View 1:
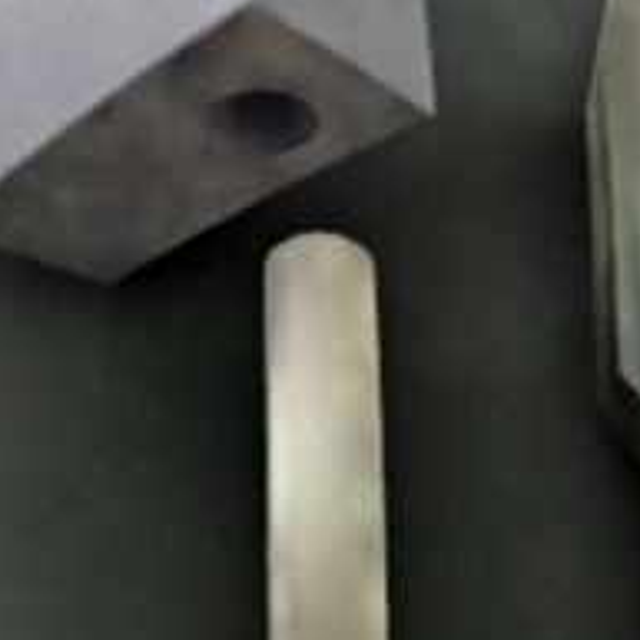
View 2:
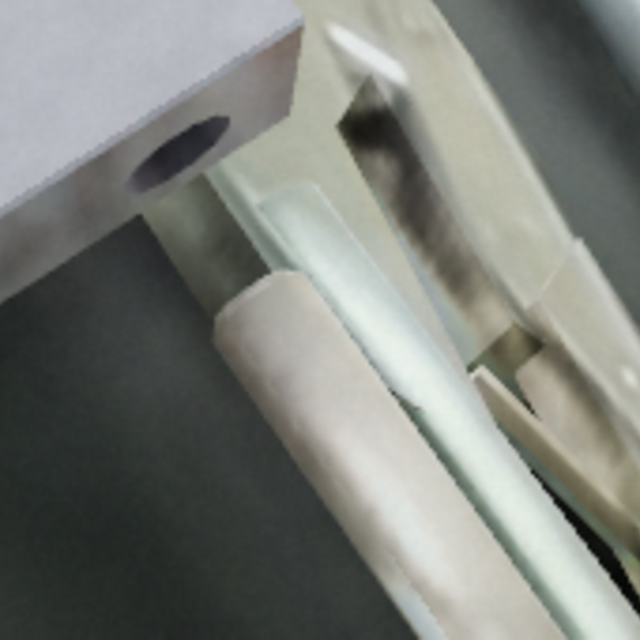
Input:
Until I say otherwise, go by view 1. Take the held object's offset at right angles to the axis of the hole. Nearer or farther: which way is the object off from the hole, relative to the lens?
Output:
Farther
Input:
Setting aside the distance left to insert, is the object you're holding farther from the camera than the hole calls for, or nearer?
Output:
Farther
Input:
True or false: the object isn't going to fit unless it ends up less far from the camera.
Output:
True
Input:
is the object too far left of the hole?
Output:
no
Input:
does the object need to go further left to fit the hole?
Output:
yes
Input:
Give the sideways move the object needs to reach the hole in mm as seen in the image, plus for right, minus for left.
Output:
-5.0 mm
